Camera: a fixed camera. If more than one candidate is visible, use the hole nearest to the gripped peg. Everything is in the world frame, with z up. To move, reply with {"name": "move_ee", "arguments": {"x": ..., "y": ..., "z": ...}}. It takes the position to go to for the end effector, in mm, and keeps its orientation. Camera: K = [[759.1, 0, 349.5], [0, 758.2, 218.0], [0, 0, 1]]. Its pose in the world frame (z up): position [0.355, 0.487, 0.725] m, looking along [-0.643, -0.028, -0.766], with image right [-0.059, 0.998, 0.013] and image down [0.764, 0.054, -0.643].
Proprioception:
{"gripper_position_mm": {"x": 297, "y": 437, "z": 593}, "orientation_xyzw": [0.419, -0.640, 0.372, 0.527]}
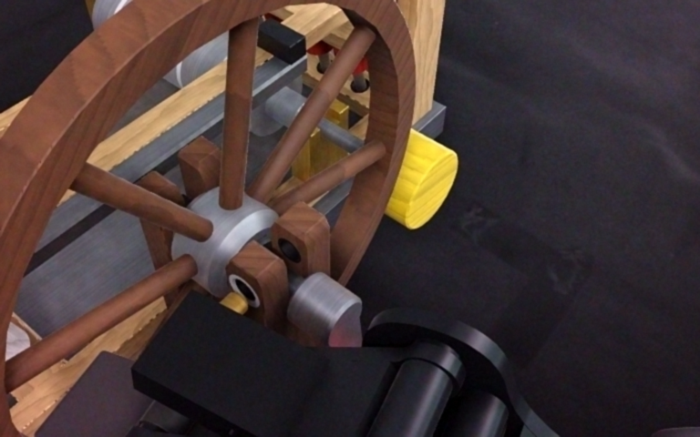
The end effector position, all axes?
{"x": 297, "y": 437, "z": 593}
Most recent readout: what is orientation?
[0.419, -0.640, 0.372, 0.527]
